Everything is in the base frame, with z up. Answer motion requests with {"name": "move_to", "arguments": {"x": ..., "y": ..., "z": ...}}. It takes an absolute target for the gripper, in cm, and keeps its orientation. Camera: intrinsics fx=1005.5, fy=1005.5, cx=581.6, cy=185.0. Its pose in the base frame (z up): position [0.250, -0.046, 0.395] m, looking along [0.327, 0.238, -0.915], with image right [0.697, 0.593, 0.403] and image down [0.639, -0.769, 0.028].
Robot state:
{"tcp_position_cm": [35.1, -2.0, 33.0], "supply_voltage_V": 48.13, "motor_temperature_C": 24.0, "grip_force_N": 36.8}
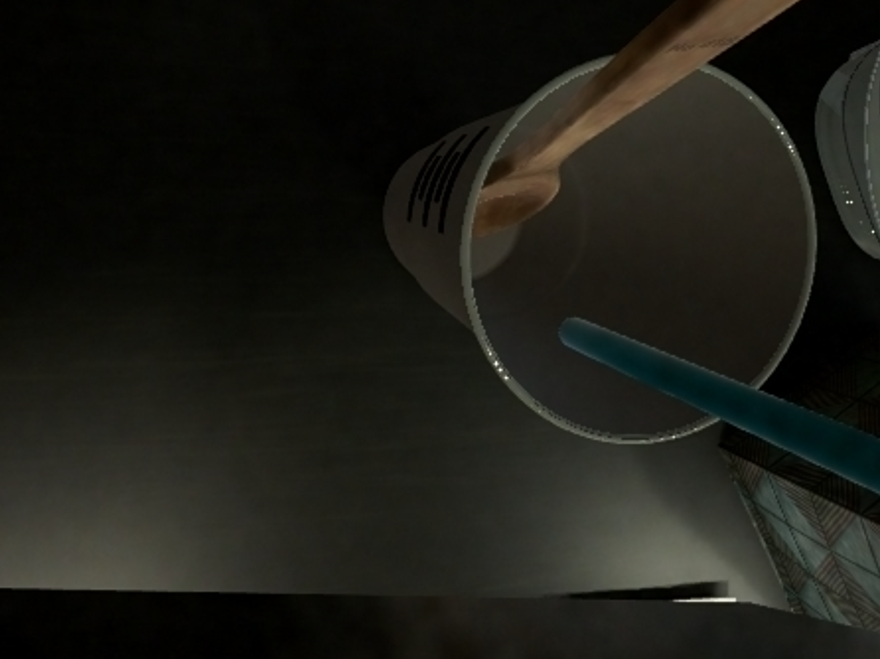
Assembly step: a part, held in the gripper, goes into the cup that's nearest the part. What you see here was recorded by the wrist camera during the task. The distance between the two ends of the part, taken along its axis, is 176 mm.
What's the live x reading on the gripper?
35.1
